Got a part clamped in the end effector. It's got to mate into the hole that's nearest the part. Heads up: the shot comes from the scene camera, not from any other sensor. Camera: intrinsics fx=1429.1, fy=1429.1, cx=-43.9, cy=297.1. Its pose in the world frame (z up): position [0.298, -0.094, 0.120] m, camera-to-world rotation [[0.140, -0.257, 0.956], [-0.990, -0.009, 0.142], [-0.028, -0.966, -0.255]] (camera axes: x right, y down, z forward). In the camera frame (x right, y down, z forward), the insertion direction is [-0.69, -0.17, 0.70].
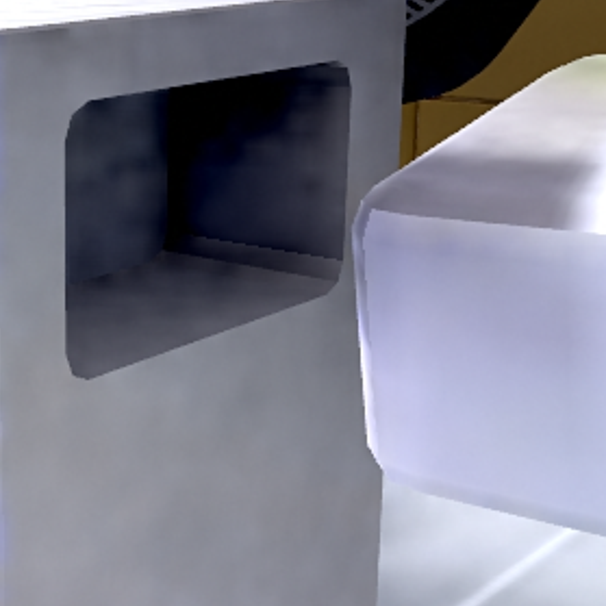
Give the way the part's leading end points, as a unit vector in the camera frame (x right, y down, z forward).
[-0.71, -0.12, 0.69]

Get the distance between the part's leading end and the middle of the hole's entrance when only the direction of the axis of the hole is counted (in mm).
33.4 mm

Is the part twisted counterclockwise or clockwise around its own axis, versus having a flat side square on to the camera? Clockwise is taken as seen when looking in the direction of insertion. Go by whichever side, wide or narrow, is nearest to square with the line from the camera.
counterclockwise

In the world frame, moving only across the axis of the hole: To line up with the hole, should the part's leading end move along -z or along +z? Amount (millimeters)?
+z, 0.4 mm

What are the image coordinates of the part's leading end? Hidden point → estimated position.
(463, 248)

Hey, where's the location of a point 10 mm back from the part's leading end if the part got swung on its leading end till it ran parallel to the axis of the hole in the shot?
(550, 261)

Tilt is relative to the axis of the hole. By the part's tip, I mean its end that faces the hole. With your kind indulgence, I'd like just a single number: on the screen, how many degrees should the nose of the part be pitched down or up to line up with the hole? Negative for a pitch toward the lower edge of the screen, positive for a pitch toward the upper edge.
+2°

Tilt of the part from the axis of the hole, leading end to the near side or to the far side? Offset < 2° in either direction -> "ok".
ok

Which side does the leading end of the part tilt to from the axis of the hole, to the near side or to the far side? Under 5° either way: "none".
none

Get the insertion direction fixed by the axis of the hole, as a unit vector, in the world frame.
[0.62, 0.78, 0.00]

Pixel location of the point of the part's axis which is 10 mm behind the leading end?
(551, 258)

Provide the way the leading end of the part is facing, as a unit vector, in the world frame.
[0.59, 0.81, -0.04]

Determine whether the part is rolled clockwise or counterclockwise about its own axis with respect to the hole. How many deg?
counterclockwise, 10°

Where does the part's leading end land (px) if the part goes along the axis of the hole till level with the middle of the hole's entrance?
(221, 212)

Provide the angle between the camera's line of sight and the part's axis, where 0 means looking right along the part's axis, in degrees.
66°

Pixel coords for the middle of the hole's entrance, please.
(221, 208)
